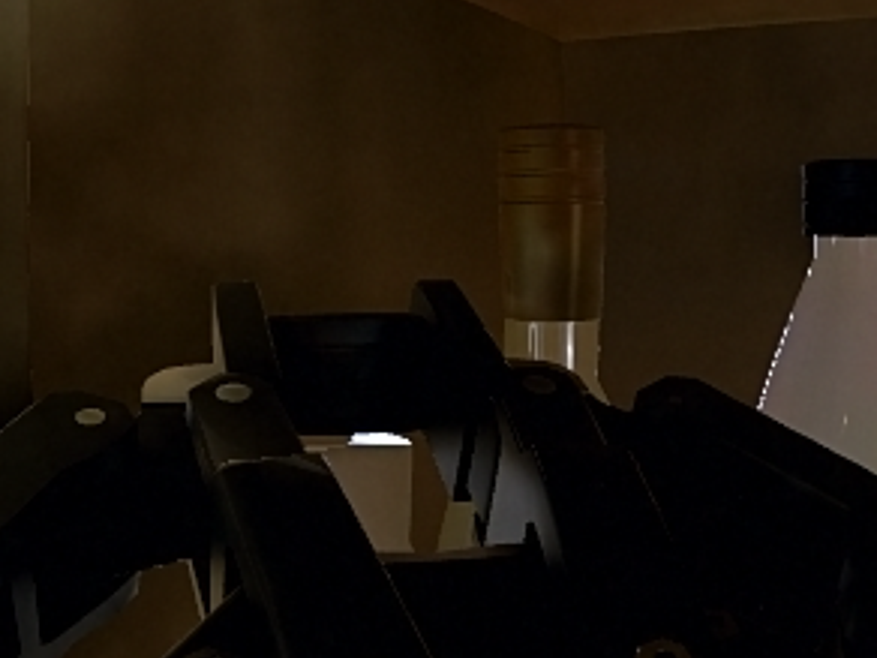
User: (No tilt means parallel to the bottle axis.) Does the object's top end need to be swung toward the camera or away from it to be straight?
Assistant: The top end needs to be swung toward the camera.
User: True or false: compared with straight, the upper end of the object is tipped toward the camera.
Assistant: False
